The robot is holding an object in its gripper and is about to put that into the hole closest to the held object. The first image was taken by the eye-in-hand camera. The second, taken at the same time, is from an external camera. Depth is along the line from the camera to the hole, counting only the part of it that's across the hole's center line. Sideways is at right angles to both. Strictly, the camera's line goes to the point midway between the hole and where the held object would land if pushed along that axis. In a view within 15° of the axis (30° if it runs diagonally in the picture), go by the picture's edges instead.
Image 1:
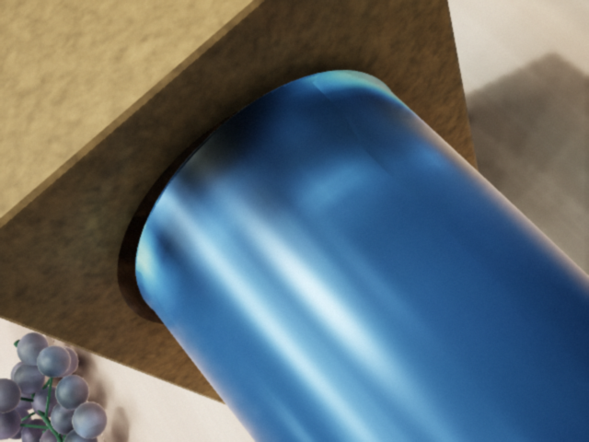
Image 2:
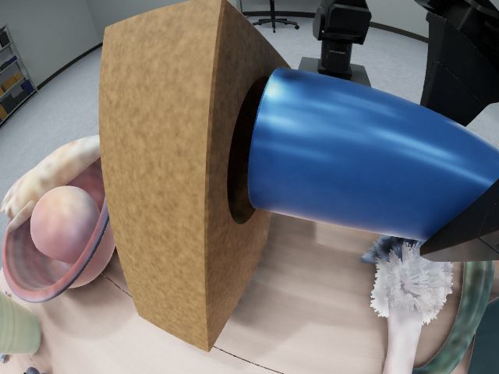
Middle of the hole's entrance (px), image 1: (259, 216)
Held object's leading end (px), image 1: (275, 204)
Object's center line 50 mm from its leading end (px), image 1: (462, 409)
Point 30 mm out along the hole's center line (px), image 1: (352, 325)
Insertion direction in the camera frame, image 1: [-0.58, -0.65, 0.49]
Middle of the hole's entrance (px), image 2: (259, 151)
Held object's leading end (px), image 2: (271, 138)
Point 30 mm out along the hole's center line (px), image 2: (331, 165)
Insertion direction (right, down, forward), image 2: [-0.94, -0.21, 0.27]
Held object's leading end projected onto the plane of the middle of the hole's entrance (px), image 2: (263, 136)
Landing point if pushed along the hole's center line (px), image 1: (264, 191)
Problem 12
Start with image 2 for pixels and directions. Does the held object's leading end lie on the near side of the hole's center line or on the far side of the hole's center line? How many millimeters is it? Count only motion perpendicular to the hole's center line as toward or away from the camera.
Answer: Far side, 2.8 mm
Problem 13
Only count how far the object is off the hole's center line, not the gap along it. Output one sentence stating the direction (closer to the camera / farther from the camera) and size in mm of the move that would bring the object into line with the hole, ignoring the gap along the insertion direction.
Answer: Move it 2.8 mm closer to the camera.
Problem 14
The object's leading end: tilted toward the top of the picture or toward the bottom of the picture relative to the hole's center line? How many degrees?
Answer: Up, 1.2°
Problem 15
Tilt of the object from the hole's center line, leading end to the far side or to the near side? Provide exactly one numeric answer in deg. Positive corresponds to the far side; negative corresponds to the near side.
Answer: -1.0
